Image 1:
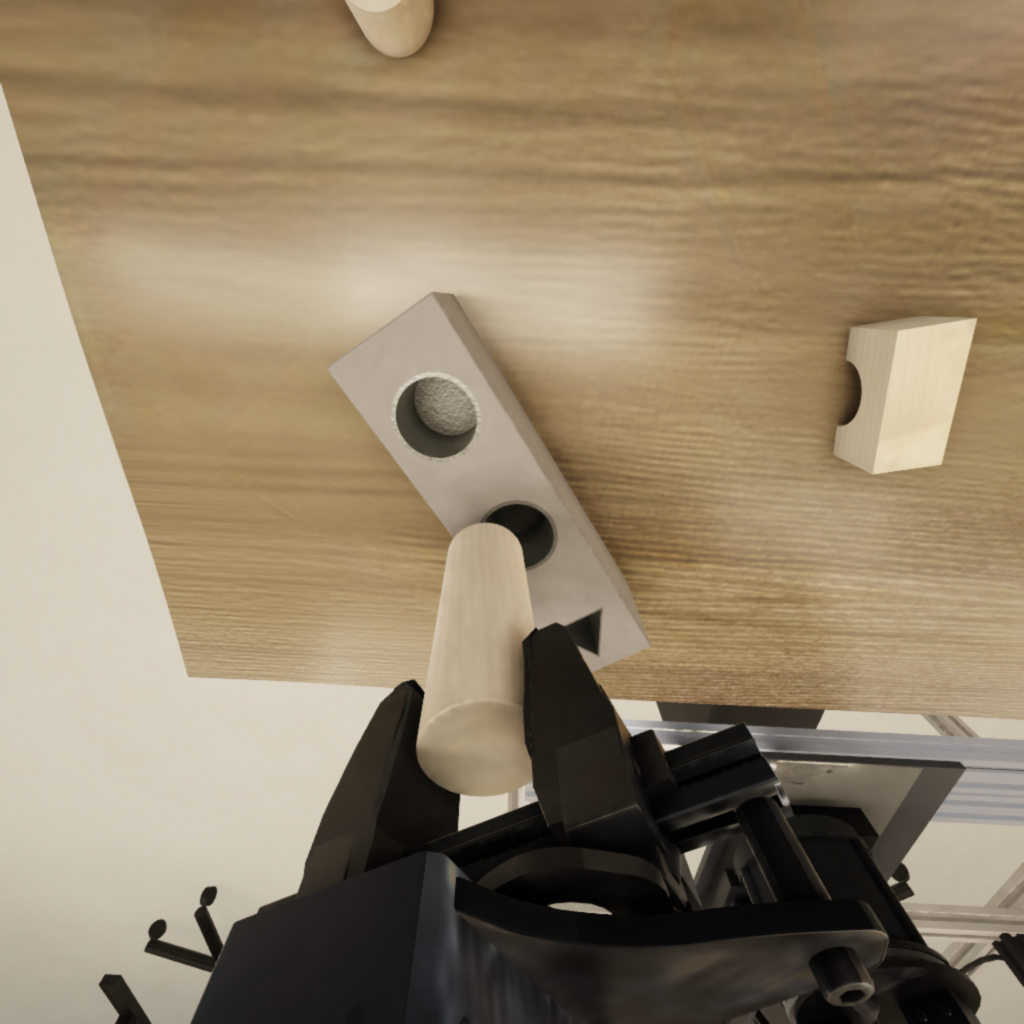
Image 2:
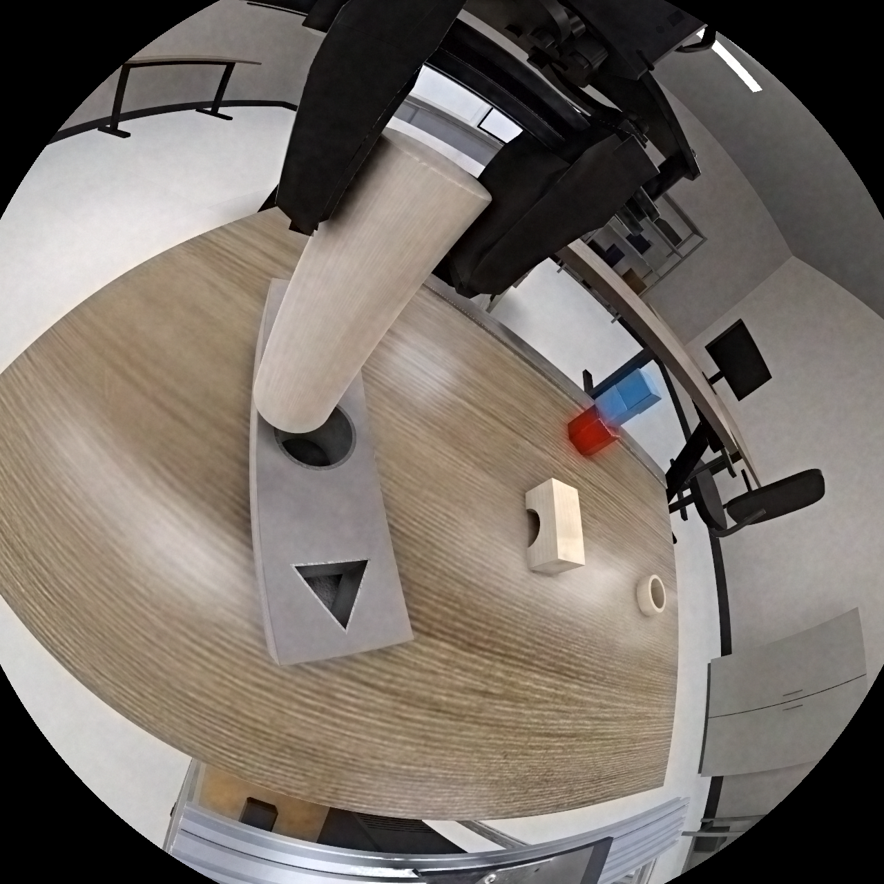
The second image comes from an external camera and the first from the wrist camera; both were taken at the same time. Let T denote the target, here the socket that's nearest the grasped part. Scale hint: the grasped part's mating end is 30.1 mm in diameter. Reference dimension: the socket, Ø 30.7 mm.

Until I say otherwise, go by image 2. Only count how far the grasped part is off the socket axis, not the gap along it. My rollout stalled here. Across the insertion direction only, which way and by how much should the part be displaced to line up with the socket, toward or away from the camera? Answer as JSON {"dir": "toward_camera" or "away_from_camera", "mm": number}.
{"dir": "toward_camera", "mm": 1.0}

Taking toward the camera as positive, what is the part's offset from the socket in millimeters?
-1.0 mm

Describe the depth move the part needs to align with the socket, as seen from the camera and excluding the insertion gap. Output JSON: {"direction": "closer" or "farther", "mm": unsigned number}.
{"direction": "closer", "mm": 1.0}

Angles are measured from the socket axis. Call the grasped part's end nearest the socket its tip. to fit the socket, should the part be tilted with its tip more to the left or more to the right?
right

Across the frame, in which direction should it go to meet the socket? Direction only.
right
